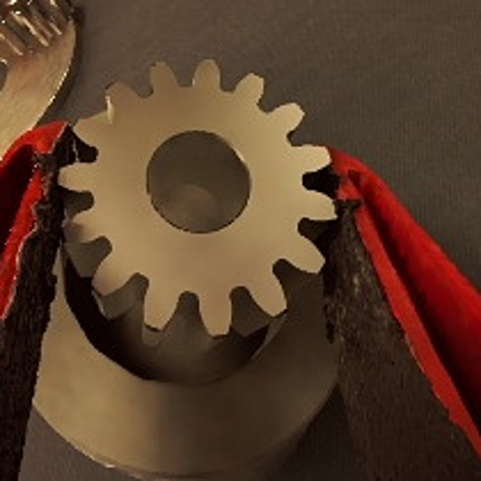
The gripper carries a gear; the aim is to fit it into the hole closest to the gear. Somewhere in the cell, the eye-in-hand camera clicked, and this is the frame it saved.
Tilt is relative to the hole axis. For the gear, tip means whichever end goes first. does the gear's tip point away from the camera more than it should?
yes
